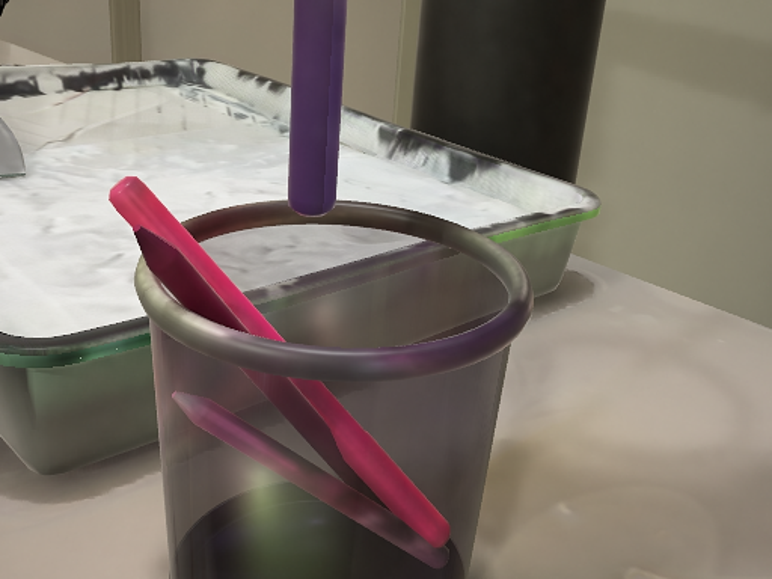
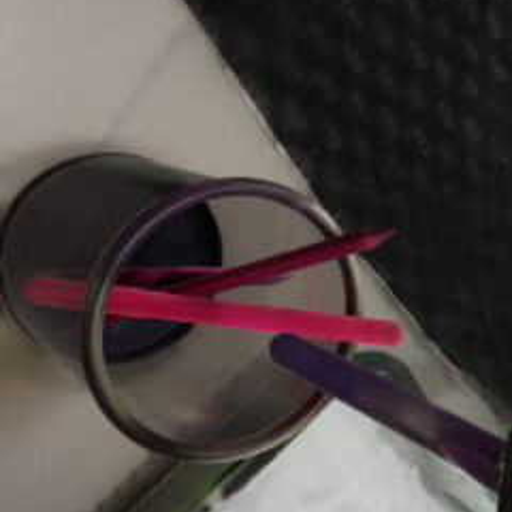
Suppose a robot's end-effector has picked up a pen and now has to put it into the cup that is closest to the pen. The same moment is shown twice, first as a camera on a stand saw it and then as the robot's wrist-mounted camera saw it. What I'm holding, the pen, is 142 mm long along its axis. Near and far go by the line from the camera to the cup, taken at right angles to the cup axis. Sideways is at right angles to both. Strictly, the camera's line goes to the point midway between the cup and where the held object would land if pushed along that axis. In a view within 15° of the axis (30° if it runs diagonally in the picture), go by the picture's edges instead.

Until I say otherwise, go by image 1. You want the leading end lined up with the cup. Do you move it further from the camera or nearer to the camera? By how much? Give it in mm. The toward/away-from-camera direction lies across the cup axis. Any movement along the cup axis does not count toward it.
Nearer, 3.8 mm
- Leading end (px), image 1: x=310, y=212
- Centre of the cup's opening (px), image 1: x=338, y=262
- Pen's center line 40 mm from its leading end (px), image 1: x=320, y=36
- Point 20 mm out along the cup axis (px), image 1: x=342, y=180
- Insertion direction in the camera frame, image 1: [-0.07, 0.91, 0.41]
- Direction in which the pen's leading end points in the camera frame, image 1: [-0.08, 0.91, 0.41]
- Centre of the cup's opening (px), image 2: x=243, y=326
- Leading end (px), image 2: x=280, y=346
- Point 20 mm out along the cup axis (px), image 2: x=277, y=345
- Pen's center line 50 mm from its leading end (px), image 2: x=376, y=398
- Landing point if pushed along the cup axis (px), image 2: x=262, y=336
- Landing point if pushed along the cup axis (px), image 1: x=309, y=254
